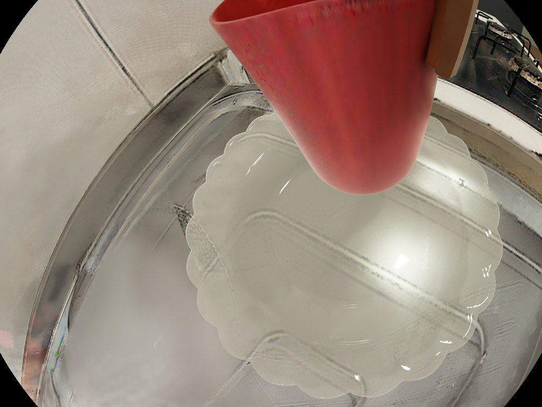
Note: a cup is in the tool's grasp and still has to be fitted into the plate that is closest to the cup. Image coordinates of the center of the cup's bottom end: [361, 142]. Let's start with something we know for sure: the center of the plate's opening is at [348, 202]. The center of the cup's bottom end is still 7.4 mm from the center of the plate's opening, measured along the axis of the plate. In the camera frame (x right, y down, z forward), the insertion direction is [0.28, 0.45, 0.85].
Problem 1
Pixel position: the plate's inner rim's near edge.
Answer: [306, 381]
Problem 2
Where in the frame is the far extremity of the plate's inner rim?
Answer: [355, 98]
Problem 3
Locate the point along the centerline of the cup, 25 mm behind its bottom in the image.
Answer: [357, 118]
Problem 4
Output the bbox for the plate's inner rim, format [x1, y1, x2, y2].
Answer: [195, 98, 493, 386]
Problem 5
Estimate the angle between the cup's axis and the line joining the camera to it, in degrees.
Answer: 34
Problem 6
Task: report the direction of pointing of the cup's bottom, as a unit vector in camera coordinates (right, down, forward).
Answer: [0.42, 0.32, 0.85]
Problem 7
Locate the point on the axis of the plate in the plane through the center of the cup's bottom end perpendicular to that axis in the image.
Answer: [349, 196]
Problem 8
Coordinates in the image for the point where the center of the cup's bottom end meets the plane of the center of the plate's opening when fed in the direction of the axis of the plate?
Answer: [360, 150]
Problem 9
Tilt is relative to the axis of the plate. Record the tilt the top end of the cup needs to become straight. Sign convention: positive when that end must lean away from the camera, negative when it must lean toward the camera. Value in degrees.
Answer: 9°
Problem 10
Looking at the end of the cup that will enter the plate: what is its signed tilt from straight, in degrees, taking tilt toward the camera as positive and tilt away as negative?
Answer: -9°
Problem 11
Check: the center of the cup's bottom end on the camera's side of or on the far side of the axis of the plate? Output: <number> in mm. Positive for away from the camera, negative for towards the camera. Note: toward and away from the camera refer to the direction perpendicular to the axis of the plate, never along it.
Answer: +40.6
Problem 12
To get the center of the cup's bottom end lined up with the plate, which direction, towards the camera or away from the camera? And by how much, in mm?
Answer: 40.6 mm towards
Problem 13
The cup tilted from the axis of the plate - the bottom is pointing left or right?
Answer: right
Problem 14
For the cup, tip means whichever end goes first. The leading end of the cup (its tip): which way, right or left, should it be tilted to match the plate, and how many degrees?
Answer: Left, 7°
